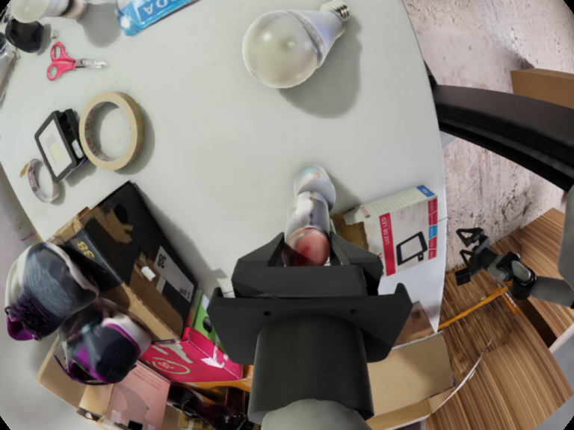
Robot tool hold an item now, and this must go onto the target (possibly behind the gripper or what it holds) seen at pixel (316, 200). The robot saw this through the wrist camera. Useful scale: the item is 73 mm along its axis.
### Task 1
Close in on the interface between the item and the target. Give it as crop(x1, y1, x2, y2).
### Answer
crop(230, 150, 360, 280)
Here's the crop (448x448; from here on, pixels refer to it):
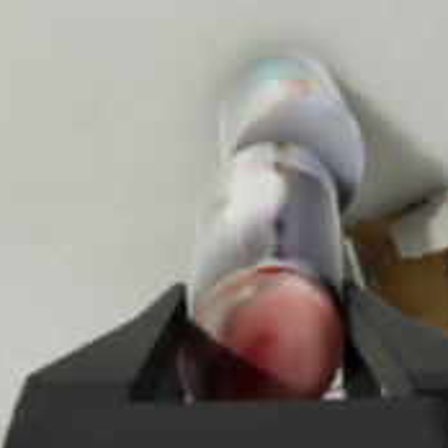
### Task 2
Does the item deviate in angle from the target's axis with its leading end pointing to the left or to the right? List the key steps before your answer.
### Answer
Leading end at x=266, y=219
50 mm back along its center line: x=266, y=315
If it were straight, that would be at x=287, y=320
The difference has a component of 19.5 px to the left
At about 4.19 px/mm, that's 19.5 / 4.19 = 4.7 mm
Its rear end leans asin(4.7 / 50) = 5° that way, so its leading end points to the right
Answer: Right
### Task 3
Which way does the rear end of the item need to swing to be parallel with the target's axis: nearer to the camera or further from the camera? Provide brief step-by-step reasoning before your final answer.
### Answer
If it were straight, the item would be seen about 29° from end-on
It's seen about 27° from end-on
Its rear end leans 29 - 27 = 2° nearer to the camera, so its leading end points further from the camera
Answer: Further
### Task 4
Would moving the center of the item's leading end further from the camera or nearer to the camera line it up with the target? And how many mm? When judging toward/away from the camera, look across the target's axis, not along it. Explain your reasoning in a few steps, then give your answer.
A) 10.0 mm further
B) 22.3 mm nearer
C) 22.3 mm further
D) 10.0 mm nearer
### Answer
Leading end at x=266, y=219, target at x=295, y=174
Gap along the axis ≈ 3.0 mm
Pushed straight on, it lands at x=265, y=214
Its miss has a component of 30.4 px further from the camera
Scale that way ≈ 3.04 px/mm
Offset = 30.4 / 3.04 = 10.0 mm
Answer: D
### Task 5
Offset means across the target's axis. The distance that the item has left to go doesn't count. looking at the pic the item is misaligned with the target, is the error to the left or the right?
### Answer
to the left
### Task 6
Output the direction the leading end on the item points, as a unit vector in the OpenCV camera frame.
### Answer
[0.07, -0.46, 0.88]
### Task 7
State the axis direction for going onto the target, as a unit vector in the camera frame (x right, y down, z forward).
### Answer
[-0.03, -0.48, 0.87]
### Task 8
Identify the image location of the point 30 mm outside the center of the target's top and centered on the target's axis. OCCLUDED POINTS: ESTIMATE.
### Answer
x=311, y=225
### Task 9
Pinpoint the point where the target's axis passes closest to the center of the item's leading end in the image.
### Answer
x=297, y=179
